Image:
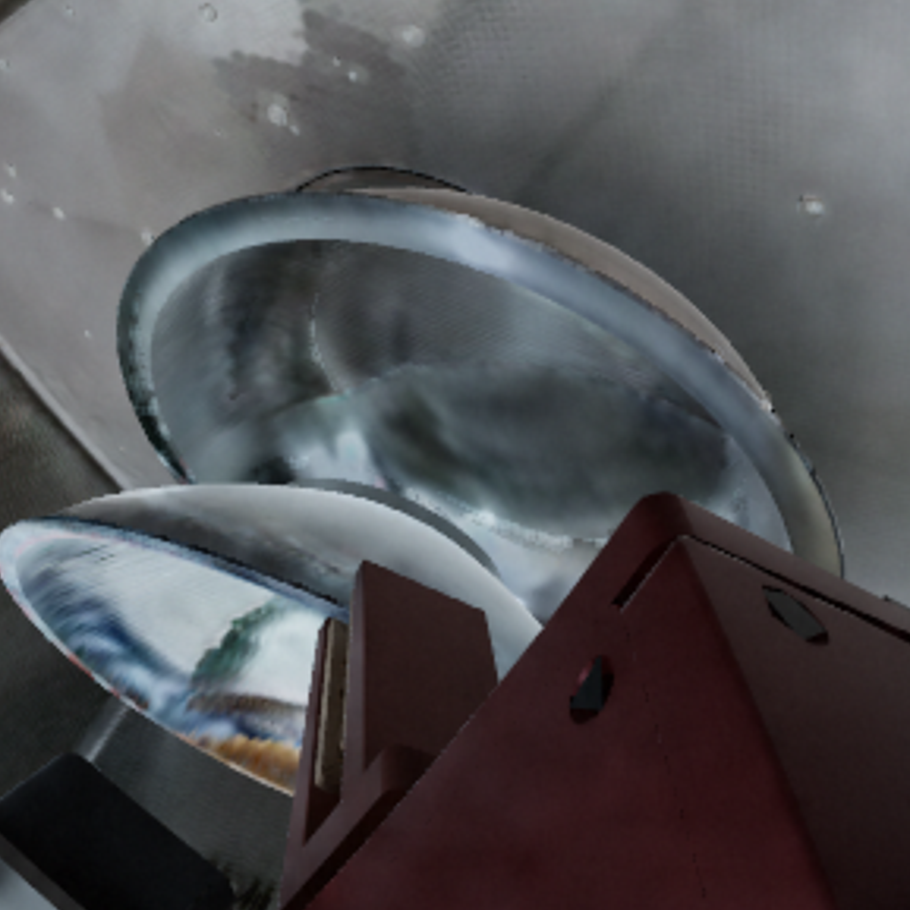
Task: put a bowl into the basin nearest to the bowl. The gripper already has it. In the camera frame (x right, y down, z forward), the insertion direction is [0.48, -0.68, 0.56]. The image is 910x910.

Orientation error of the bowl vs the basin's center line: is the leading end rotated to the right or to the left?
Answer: left
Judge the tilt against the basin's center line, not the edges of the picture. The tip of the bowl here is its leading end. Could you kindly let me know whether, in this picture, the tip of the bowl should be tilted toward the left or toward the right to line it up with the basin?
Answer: The tip should be tilted toward the right.
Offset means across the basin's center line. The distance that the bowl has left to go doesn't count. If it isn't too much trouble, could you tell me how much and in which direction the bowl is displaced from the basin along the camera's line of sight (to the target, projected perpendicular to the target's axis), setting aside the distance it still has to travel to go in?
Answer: 10 mm toward the camera
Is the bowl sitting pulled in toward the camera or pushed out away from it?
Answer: Pulled in toward the camera, 10 mm.
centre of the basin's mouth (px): (444, 521)
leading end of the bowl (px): (384, 554)
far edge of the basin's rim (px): (375, 635)
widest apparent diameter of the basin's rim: 701 px
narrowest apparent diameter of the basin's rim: 377 px
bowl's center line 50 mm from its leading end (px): (305, 721)
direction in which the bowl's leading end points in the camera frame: [0.41, -0.72, 0.56]
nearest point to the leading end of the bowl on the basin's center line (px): (408, 586)
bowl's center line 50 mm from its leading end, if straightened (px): (291, 713)
